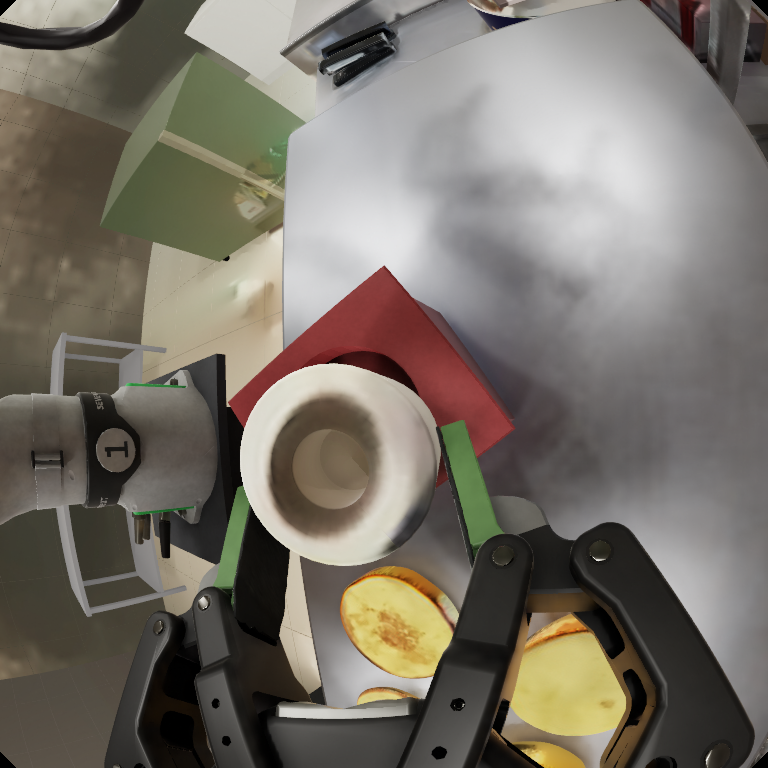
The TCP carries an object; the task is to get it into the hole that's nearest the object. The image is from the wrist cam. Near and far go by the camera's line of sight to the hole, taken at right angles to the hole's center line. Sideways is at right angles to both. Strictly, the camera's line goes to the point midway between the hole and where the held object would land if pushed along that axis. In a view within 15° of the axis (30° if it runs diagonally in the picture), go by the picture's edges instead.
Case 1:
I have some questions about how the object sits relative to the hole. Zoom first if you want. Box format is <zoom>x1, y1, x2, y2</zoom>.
<zoom>200, 330, 570, 700</zoom>
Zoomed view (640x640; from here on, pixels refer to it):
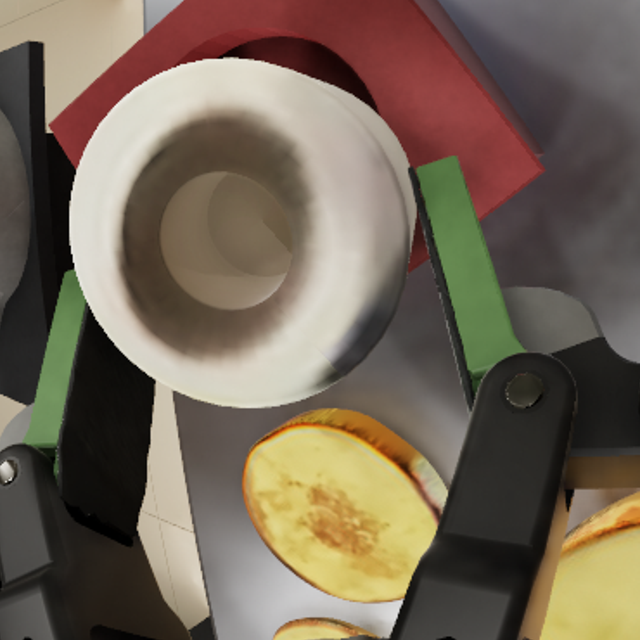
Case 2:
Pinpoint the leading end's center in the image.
(288, 204)
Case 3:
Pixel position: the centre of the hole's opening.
(257, 156)
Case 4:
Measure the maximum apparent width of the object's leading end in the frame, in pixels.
250 px
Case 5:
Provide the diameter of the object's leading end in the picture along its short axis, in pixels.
241 px
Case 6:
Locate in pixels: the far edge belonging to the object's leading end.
(182, 249)
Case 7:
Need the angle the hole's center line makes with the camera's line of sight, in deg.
17°
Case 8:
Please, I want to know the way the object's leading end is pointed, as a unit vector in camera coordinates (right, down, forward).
[0.18, 0.04, 0.98]
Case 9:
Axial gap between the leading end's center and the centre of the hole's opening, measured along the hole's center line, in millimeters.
4 mm
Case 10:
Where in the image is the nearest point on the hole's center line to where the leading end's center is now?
(252, 158)
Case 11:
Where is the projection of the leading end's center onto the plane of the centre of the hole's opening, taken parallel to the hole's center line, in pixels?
(292, 202)
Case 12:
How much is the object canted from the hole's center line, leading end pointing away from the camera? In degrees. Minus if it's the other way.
1
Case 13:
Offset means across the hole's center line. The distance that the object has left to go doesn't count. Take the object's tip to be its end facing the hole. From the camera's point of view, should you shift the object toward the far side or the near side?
The far side
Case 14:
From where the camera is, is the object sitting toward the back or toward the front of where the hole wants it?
front
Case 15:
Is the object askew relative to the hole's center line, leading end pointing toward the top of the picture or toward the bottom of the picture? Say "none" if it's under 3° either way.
none
